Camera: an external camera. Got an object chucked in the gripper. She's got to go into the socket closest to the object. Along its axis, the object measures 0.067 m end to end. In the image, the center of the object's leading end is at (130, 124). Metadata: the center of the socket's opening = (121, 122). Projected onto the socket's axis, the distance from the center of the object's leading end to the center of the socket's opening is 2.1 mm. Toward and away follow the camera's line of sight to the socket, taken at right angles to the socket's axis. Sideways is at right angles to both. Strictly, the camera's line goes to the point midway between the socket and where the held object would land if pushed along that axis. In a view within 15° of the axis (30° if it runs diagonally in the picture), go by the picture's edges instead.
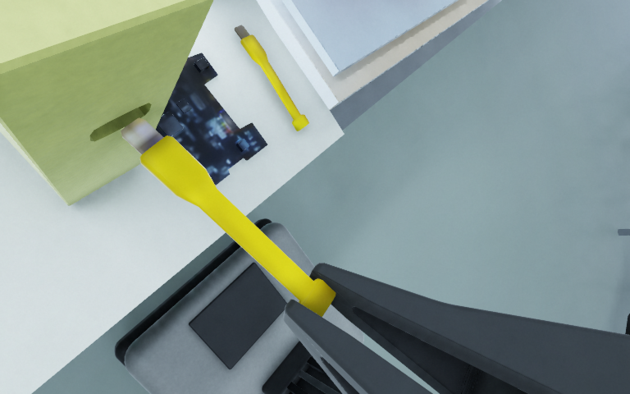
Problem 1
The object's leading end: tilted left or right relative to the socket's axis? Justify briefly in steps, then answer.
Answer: Leading end at (130, 124)
50 mm back along its center line: (281, 267)
If it were straight, that would be at (258, 284)
The difference has a component of 28.4 px right
At about 3.9 px/mm, that's 28.4 / 3.9 = 7.3 mm
Its rear end leans asin(7.3 / 50) = 8° that way, so its leading end points left
So: Left
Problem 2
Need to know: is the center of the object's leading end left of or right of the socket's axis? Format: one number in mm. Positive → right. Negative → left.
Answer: 1.1
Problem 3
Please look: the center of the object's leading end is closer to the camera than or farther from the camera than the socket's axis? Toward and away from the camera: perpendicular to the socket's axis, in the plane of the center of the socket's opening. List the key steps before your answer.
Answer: Leading end at (130, 124), socket at (121, 122)
Gap along the axis ≈ 2.1 mm
Pushed straight in, it lands at (123, 116)
Its miss has a component of 3.7 px closer to the camera
Scale that way ≈ 1.14 px/mm
Offset = 3.7 / 1.14 = 3.2 mm
So: Closer
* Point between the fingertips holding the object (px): (299, 288)
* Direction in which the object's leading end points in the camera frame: [-0.68, -0.70, -0.21]
